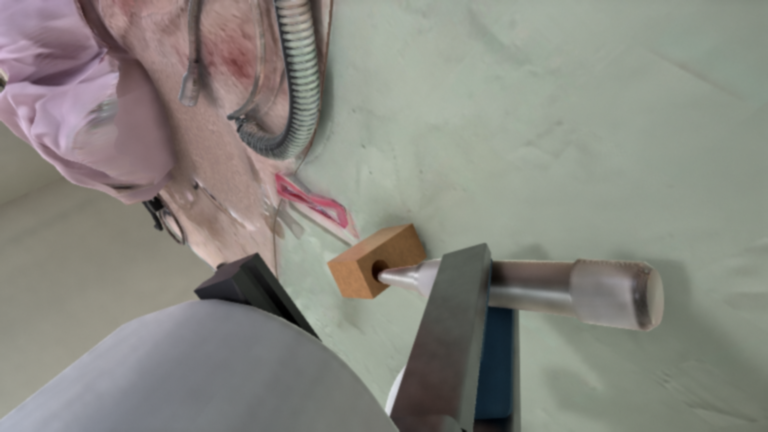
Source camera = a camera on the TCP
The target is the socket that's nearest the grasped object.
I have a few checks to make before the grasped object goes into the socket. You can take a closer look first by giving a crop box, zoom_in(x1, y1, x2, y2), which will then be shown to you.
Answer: zoom_in(340, 230, 440, 330)
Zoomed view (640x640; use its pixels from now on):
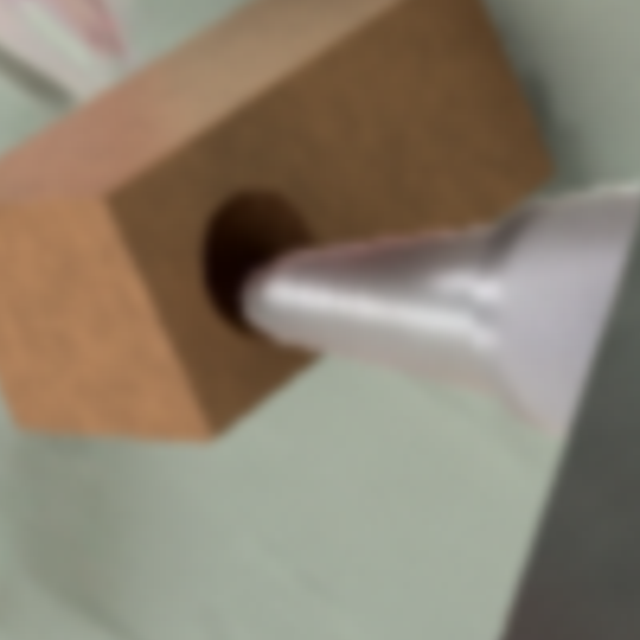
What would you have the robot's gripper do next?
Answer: Swing the grasped object's tail end 3° up in the image, pivoting on its leading end. Move the grasped object 3.0 mm up in the image and 0.6 mm farther from the camera. Then push it straight in.
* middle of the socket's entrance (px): (260, 263)
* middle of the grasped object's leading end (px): (263, 298)
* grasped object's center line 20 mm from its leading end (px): (416, 309)
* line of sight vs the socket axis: 38°
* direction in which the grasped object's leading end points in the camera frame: [-0.63, 0.08, 0.77]
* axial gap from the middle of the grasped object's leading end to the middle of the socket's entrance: 1.2 mm
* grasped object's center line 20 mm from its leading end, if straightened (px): (413, 296)
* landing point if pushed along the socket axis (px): (255, 298)
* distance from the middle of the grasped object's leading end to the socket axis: 3.1 mm
